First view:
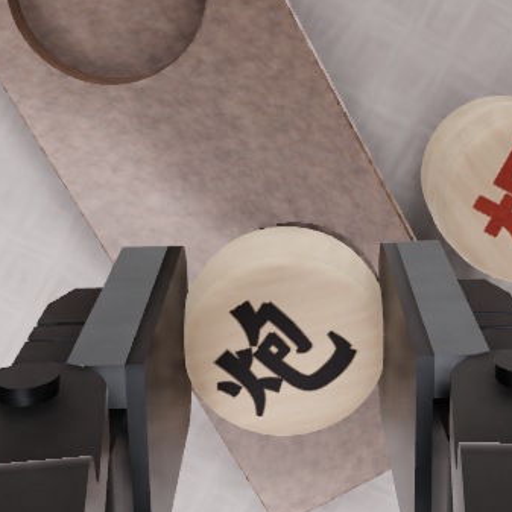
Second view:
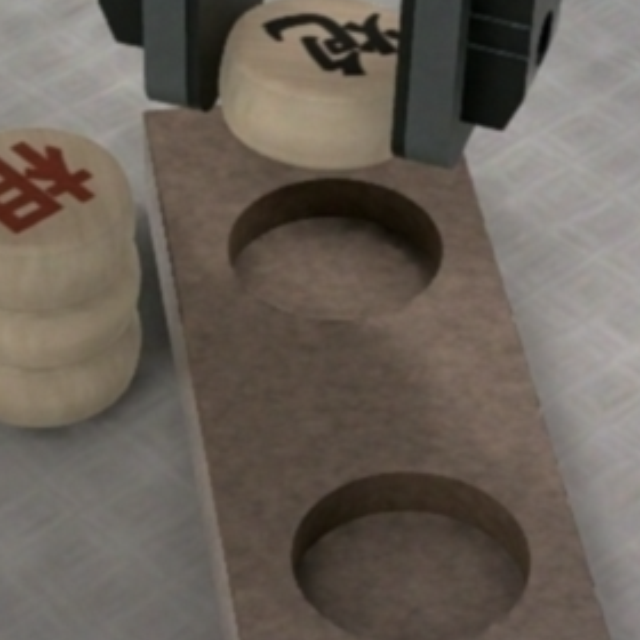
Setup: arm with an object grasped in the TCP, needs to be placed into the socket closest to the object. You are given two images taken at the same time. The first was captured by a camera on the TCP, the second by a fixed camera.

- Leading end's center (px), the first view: (285, 309)
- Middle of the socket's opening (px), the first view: (293, 309)
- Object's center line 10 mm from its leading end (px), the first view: (286, 350)
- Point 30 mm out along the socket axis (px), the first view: (298, 392)
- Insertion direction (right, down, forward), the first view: [-0.11, -0.24, 0.96]
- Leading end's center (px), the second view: (322, 120)
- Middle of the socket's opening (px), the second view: (335, 247)
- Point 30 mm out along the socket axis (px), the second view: (339, 54)
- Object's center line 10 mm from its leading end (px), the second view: (328, 45)
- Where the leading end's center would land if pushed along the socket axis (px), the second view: (319, 301)
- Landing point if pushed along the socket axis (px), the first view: (283, 243)

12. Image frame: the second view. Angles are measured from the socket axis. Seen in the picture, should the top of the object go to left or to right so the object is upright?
left

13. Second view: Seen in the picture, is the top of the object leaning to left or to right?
right

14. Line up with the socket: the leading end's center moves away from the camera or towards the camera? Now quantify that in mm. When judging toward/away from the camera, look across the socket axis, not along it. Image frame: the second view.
Away, 10.1 mm

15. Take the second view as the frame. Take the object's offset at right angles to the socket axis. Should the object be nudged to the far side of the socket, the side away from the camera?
Yes

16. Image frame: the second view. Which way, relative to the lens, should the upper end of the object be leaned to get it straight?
Toward the lens

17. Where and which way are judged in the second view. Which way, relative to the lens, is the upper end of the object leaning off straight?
Away from the lens
